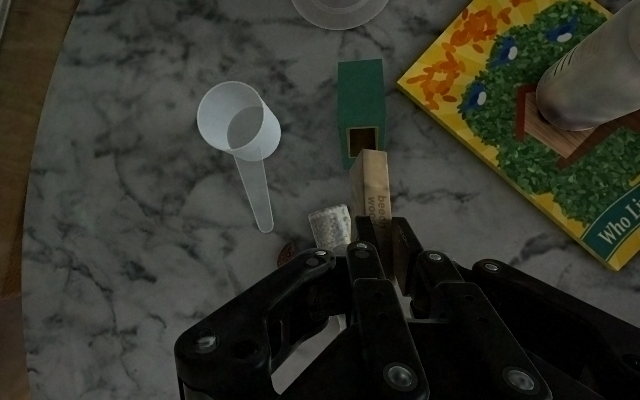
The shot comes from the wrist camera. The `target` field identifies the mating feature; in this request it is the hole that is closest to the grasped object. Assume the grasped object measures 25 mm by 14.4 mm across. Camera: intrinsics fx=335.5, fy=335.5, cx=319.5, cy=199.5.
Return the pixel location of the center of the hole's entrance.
(362, 143)

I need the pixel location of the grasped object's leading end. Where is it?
(367, 161)

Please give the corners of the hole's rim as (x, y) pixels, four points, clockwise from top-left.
(347, 129), (376, 127), (376, 155), (349, 156)

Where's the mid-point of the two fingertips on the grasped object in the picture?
(377, 233)

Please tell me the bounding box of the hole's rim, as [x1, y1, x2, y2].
[347, 127, 376, 156]

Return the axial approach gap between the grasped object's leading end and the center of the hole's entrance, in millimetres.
16

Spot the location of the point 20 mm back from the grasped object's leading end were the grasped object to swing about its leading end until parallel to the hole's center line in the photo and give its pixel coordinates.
(368, 190)

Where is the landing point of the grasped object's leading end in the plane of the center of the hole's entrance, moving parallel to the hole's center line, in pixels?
(366, 138)

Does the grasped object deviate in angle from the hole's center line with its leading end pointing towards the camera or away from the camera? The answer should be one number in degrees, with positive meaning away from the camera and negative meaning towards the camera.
-4

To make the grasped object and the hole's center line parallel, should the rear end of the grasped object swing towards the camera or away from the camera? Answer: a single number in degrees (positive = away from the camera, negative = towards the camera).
-4

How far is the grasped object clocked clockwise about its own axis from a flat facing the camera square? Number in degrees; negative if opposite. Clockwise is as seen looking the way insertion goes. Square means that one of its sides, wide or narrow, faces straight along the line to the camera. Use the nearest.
+20

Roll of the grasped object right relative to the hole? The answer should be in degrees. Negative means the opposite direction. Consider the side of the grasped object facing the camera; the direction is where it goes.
+19

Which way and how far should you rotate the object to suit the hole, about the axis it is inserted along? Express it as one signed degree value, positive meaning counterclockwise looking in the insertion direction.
+19°

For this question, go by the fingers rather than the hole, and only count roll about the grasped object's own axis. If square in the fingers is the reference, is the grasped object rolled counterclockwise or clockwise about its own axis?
clockwise

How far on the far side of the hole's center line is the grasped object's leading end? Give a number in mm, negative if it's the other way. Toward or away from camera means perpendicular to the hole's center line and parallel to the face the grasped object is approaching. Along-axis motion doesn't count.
-4

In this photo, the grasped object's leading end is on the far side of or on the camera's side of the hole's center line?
camera's side

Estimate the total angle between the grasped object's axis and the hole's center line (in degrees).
4
